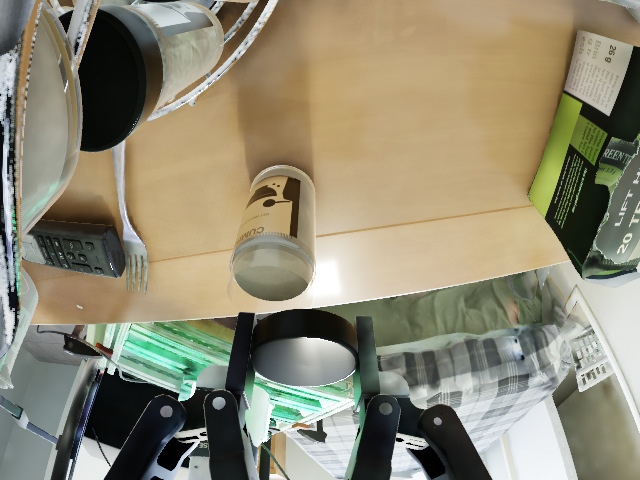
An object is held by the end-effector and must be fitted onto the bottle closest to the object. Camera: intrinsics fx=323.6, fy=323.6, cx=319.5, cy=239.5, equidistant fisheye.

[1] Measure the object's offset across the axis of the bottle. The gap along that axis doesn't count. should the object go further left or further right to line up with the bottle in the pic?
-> further left
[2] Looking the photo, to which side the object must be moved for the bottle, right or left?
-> Left
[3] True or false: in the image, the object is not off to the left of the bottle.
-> True
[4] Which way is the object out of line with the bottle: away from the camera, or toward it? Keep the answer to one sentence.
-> It is out of line away from the camera.
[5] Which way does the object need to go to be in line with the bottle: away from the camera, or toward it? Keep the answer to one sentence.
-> It needs to go toward the camera.
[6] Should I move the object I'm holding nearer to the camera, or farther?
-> I should move it nearer.
